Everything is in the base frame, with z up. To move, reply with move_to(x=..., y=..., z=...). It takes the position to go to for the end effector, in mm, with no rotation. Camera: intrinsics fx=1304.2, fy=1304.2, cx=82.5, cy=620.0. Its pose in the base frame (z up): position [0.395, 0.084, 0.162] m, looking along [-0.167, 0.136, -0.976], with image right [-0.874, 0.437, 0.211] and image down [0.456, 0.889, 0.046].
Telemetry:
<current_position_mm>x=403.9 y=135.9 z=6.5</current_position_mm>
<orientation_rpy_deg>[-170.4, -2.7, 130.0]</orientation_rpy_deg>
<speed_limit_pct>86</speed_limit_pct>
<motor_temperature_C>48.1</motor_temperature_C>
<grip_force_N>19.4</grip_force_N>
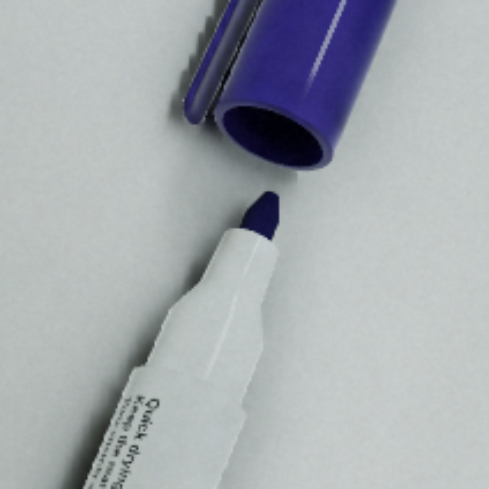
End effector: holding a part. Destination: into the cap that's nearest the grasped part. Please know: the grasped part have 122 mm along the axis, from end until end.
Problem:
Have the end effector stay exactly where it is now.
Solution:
move_to(x=403.9, y=135.9, z=6.5)
